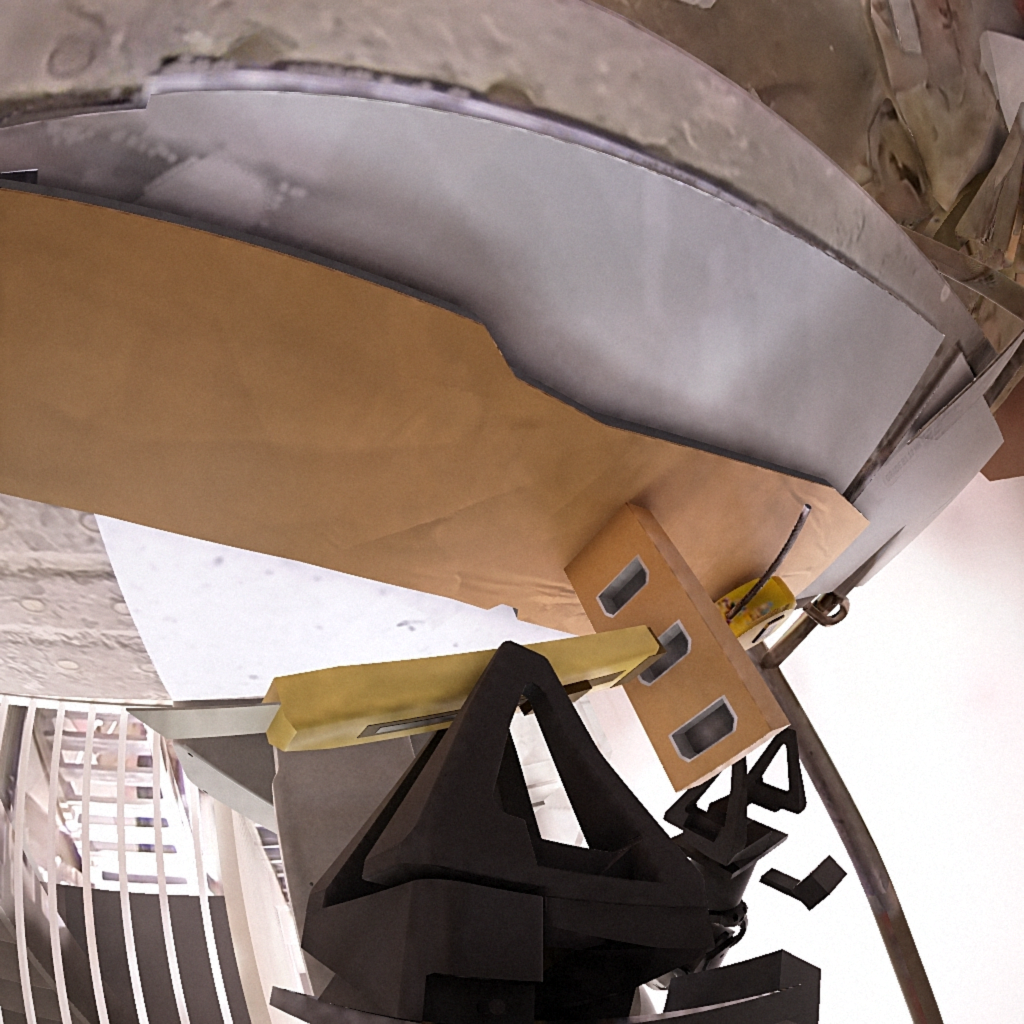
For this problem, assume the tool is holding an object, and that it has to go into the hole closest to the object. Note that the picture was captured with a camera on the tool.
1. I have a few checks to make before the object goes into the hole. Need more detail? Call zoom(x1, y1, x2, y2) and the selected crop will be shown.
zoom(490, 540, 760, 810)
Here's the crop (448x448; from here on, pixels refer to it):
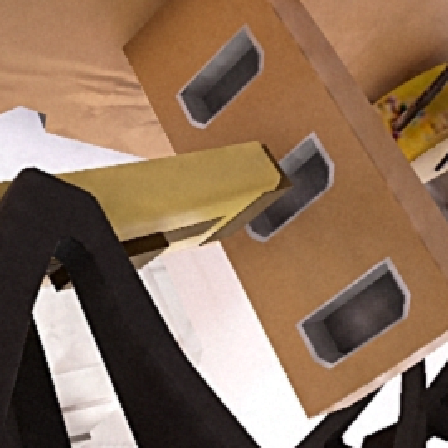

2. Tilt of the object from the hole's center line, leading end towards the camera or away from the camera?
Away

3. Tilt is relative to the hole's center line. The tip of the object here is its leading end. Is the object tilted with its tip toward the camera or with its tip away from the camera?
It's tilted 6.9° with its tip away from the camera.

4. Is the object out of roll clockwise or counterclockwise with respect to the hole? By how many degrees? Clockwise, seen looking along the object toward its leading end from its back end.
Clockwise, 1.1 degrees

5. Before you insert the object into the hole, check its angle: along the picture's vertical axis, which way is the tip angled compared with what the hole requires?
Up

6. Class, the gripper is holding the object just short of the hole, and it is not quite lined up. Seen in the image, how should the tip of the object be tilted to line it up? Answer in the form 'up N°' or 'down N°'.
down 8.3°

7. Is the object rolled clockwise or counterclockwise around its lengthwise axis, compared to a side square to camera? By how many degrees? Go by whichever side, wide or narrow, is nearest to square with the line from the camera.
Counterclockwise, 22.7 degrees
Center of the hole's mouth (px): [284, 191]
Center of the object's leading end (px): [248, 191]
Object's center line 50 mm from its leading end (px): [121, 220]
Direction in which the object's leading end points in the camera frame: [0.70, 0.10, 0.71]
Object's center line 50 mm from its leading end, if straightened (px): [100, 183]
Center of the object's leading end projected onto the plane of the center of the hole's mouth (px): [283, 192]
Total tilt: 10.8 degrees
